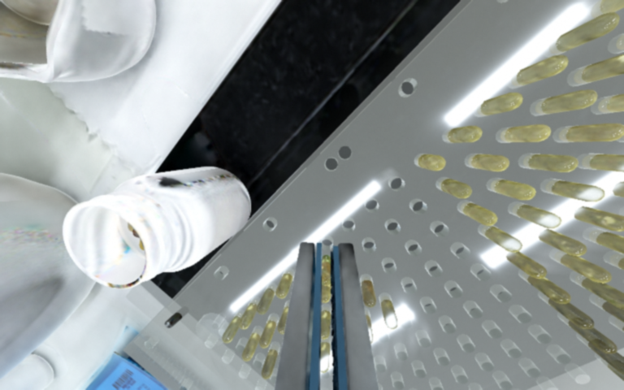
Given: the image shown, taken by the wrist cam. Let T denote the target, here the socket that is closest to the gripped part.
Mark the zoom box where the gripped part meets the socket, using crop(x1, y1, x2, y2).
crop(290, 220, 390, 320)
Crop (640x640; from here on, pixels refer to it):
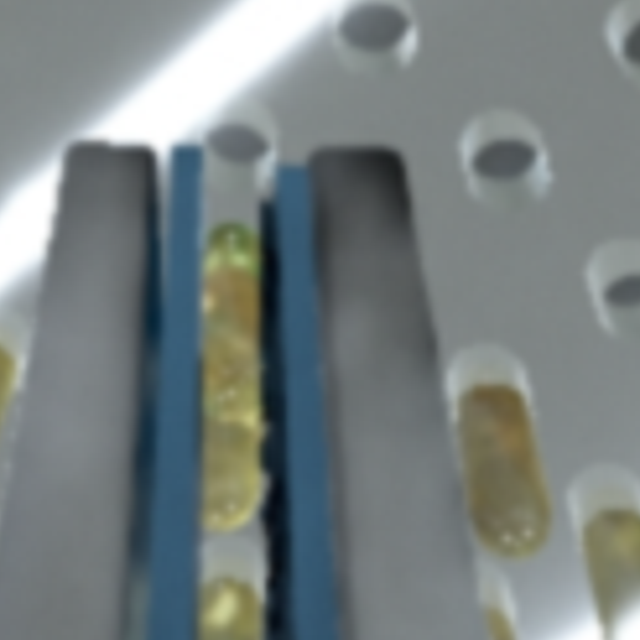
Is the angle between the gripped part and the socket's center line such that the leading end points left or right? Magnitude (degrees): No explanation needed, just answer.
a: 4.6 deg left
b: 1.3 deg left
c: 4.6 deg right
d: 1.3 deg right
a
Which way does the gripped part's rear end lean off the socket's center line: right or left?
right
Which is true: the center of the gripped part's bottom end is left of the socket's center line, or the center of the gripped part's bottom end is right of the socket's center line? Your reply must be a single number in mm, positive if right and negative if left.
1
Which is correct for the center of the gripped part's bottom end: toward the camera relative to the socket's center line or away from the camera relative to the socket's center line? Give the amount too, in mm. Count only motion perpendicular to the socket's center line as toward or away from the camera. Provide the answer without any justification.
away, 4 mm
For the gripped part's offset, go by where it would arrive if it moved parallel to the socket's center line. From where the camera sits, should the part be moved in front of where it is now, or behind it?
in front
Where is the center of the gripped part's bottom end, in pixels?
x=231, y=241
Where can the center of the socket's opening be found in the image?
x=234, y=159
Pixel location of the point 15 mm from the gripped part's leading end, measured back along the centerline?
x=231, y=358
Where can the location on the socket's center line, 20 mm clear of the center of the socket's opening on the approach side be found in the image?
x=211, y=295
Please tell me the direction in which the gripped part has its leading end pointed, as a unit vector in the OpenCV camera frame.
[0.06, -0.24, 0.97]
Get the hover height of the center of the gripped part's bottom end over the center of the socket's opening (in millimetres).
5 mm
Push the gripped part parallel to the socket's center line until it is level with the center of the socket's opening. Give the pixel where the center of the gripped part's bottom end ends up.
x=236, y=207
